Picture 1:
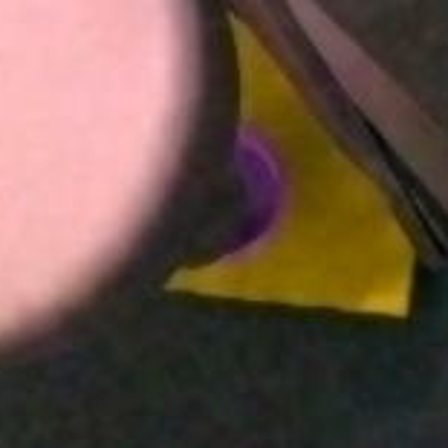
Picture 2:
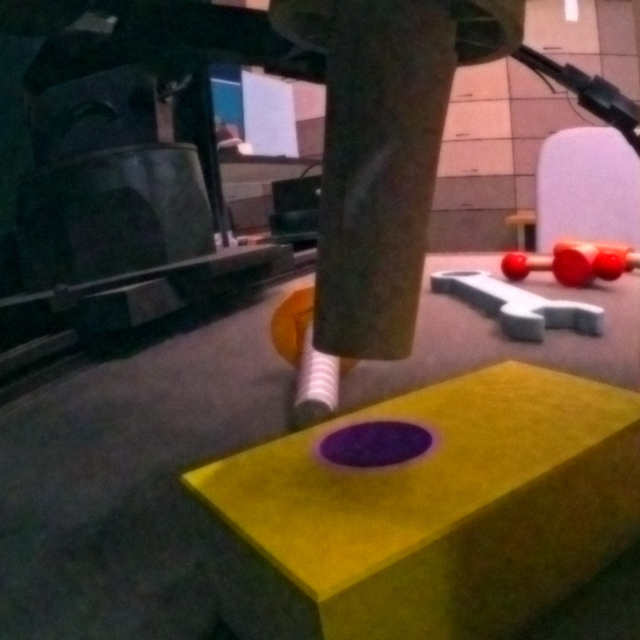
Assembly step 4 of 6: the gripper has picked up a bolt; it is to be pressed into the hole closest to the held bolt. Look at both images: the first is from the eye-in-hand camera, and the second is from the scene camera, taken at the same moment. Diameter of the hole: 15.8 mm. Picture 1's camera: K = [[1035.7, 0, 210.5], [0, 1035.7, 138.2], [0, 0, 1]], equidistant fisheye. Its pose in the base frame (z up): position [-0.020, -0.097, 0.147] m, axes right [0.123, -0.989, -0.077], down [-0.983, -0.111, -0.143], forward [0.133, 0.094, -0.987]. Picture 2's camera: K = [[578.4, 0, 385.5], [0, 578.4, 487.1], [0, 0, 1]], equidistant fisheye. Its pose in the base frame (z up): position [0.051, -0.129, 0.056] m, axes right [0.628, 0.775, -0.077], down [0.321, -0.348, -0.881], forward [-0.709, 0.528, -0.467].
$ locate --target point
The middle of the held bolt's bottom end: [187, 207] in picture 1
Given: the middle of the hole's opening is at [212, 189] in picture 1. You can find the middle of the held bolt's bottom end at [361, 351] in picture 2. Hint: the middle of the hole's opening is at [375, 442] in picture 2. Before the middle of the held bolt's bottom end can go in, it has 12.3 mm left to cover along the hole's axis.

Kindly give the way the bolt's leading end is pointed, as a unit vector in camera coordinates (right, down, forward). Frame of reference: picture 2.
[-0.10, 0.92, 0.39]
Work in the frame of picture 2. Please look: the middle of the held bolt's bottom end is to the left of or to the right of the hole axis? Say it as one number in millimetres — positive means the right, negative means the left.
-0.7
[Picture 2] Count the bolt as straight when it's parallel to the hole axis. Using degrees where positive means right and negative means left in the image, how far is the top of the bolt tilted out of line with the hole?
10.3°
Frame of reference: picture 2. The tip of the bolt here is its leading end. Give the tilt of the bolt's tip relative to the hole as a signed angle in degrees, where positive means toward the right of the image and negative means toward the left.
-10.3°
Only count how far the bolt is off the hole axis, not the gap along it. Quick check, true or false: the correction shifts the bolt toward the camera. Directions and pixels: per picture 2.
True
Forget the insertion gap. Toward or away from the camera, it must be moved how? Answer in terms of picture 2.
Toward the camera
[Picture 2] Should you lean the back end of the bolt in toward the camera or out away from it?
toward
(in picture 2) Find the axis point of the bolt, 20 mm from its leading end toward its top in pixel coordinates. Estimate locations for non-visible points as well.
[375, 206]
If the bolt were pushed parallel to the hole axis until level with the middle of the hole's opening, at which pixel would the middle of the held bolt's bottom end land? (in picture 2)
[369, 433]
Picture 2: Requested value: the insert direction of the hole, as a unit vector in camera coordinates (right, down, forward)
[0.08, 0.88, 0.47]
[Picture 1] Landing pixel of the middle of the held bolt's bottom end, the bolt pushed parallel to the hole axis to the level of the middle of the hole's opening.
[197, 215]
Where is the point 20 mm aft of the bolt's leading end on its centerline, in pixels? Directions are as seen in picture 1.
[124, 175]
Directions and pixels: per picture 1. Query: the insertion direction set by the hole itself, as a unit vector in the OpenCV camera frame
[0.08, 0.14, 0.99]
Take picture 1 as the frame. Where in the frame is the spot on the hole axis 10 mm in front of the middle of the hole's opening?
[205, 180]
